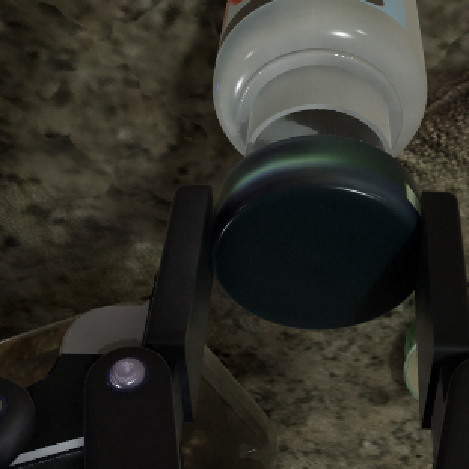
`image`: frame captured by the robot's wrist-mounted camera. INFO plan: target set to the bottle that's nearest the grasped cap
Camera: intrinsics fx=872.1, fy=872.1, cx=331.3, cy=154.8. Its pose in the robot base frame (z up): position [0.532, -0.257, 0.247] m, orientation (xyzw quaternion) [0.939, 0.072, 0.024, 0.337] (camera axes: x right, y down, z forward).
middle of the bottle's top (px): [318, 163]

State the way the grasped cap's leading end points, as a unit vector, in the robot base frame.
[-0.02, 0.01, -1.00]
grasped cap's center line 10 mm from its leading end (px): [319, 251]

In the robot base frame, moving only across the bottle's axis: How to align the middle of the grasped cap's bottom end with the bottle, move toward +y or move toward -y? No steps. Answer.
-y
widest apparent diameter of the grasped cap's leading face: 207 px
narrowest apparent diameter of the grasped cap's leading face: 149 px
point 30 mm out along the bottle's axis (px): [315, 266]
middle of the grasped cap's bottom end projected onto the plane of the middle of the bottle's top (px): [320, 150]

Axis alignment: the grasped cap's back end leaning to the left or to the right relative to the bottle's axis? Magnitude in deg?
right, 1°

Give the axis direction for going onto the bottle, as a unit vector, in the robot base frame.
[0.00, 0.00, -1.00]

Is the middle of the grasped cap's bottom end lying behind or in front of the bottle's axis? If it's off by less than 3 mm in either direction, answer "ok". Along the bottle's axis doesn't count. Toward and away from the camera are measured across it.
in front

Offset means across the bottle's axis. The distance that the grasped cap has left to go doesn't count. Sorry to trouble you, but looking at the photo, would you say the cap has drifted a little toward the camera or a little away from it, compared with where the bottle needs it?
toward
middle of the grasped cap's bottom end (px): [319, 213]
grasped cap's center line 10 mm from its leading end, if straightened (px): [318, 250]
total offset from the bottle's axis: 3.7 mm
